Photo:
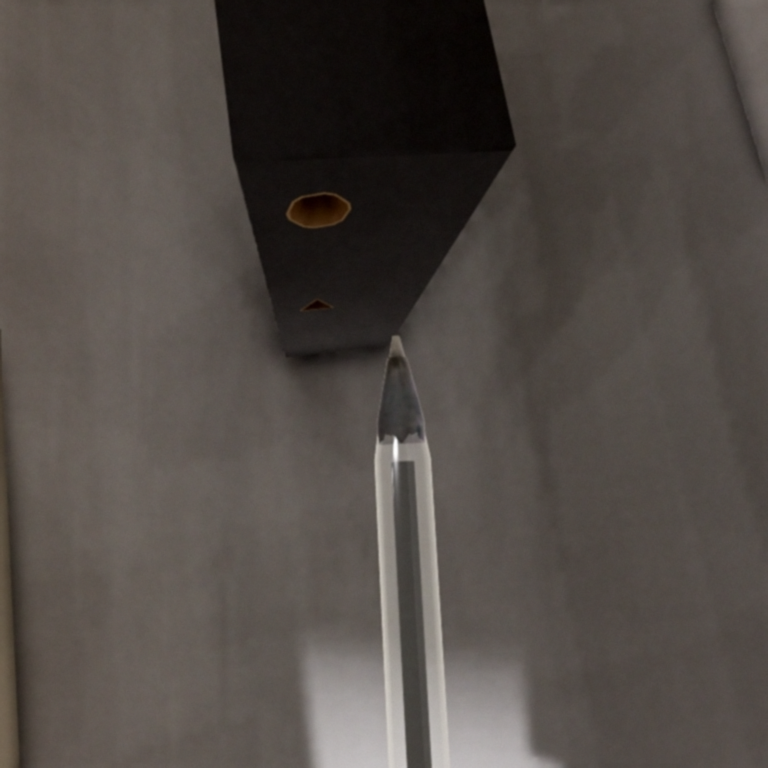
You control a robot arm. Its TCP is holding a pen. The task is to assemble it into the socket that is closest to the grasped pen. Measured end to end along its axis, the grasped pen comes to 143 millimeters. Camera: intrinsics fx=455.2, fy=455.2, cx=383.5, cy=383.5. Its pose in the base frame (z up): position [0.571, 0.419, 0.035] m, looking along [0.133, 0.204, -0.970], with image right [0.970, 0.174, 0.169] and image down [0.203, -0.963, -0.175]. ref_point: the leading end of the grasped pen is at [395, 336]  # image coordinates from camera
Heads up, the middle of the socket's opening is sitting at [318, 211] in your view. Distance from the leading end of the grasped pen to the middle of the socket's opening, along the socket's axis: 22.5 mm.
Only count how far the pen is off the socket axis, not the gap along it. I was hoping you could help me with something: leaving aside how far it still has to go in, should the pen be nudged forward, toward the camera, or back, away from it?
back

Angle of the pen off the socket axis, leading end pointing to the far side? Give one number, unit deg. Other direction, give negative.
-1

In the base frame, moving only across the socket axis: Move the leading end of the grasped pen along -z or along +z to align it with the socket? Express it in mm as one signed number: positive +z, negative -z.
-4.8

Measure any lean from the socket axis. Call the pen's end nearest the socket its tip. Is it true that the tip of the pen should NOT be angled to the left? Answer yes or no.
no

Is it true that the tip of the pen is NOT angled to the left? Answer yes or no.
yes

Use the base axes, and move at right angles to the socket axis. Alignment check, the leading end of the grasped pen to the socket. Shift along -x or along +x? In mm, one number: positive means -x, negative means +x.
7.3

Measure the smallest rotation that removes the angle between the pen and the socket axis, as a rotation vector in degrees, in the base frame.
[-2, -1, 6]

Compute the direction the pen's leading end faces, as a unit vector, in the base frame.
[-0.23, 0.97, 0.04]

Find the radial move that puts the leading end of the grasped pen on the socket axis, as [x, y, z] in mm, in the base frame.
[-7.3, -2.5, -4.8]

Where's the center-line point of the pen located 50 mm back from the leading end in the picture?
[416, 720]

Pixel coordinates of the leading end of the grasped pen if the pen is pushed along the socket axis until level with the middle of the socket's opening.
[371, 191]

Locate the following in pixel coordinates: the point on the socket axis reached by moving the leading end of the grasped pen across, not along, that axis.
[339, 350]

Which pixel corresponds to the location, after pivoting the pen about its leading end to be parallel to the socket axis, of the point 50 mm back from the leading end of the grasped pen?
[460, 720]

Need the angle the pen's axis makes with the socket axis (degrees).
6°
